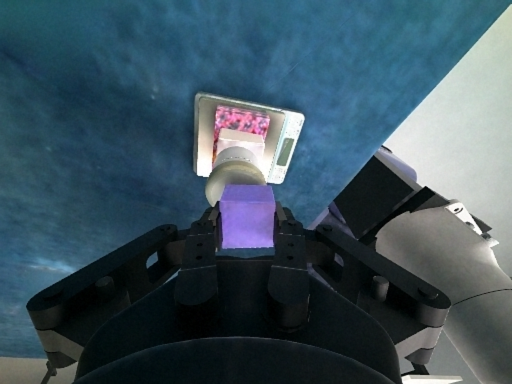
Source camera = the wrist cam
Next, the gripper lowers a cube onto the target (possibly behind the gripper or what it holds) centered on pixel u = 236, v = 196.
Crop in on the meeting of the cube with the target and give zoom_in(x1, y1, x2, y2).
zoom_in(170, 130, 330, 290)
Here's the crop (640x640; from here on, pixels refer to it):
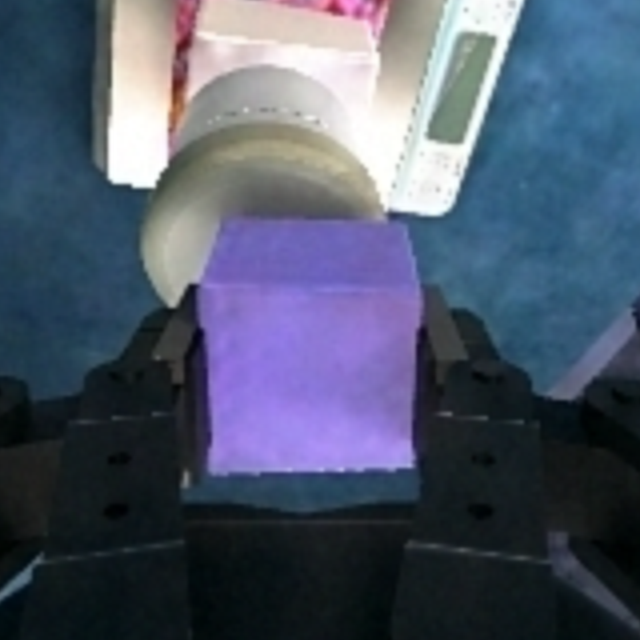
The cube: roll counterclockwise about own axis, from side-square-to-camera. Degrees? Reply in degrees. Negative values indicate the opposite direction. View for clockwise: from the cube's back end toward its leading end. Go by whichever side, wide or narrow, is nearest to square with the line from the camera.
2.6
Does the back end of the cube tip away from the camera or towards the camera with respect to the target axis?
Towards
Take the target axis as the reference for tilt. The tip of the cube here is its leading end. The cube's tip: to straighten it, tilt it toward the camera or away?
Toward, by 15.0°.
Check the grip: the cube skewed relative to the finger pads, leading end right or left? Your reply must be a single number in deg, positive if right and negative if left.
-0.2
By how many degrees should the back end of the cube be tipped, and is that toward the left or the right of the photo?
3.3°, toward the right.
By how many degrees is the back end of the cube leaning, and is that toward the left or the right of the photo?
3.3°, toward the left.
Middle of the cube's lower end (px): (314, 296)
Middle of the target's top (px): (266, 264)
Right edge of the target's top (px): (378, 260)
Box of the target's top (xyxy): [151, 169, 377, 345]
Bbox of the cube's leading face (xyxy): [218, 214, 407, 371]
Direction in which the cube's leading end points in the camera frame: [-0.02, -0.38, 0.92]
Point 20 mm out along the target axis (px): (266, 327)
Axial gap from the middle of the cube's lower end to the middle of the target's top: 11 mm
